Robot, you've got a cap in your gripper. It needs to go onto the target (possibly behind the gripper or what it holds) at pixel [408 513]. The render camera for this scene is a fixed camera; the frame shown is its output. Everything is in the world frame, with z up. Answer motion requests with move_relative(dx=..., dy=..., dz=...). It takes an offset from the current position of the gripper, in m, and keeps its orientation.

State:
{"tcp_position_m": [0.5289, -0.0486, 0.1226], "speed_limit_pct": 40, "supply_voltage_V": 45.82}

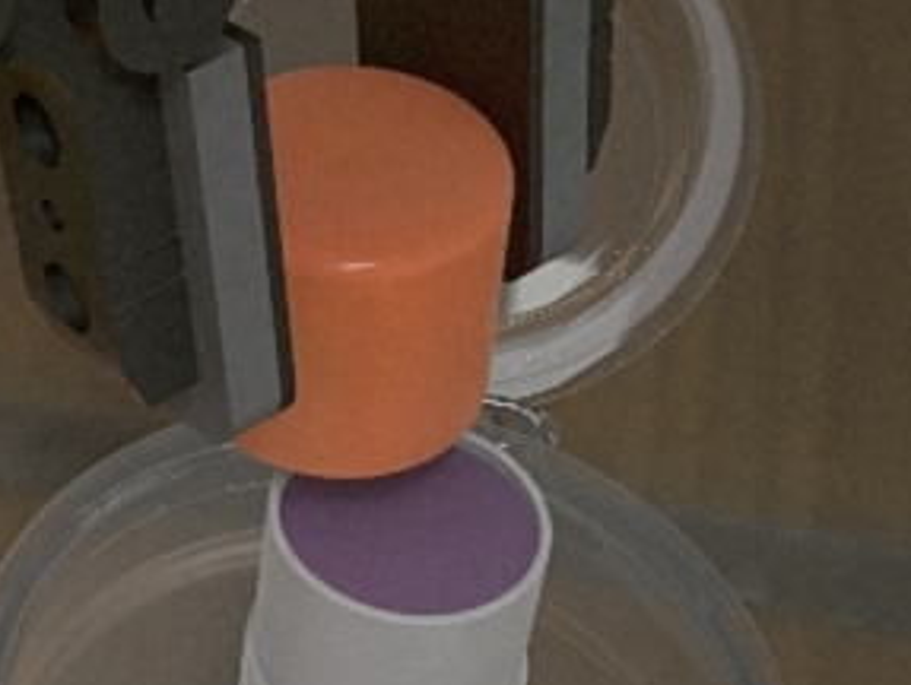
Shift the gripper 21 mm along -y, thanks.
move_relative(dx=0.0000, dy=-0.0210, dz=0.0000)
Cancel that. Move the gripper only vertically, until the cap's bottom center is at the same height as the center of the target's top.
move_relative(dx=0.0000, dy=0.0000, dz=-0.0063)
